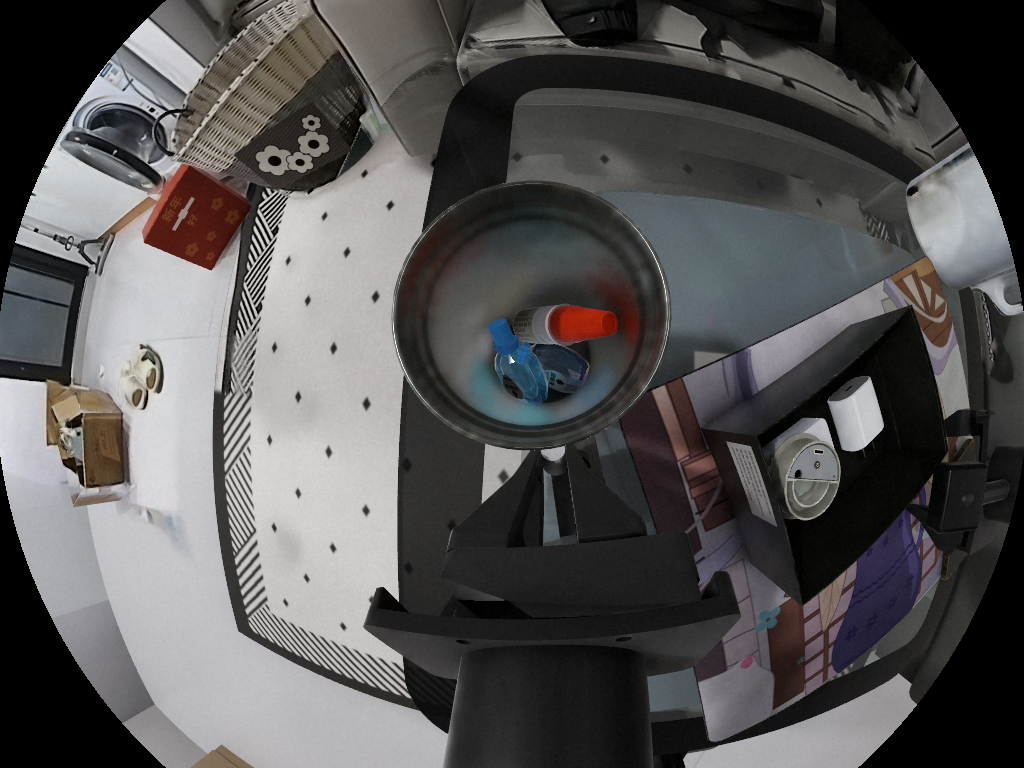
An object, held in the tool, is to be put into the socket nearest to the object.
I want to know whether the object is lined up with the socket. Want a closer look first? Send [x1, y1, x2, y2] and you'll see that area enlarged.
[470, 410, 600, 540]
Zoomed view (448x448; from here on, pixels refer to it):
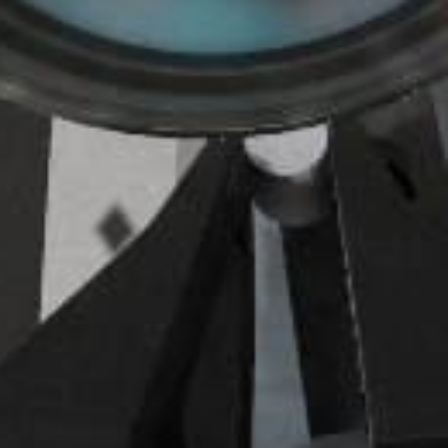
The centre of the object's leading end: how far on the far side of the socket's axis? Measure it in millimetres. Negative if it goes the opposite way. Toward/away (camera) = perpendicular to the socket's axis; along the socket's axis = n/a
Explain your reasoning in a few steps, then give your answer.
Leading end at [297, 183], socket at [367, 179]
Gap along the axis ≈ 13.9 mm
Pushed straight in, it lands at [305, 220]
Its miss has a component of 31.0 px towards the camera
Scale that way ≈ 5.88 px/mm
Offset = 31.0 / 5.88 = 5.3 mm
=> -5.3
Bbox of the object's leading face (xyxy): [250, 142, 344, 226]
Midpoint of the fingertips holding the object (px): [290, 148]
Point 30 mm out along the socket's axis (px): [358, 86]
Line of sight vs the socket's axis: 25 degrees
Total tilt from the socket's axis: 1 degree
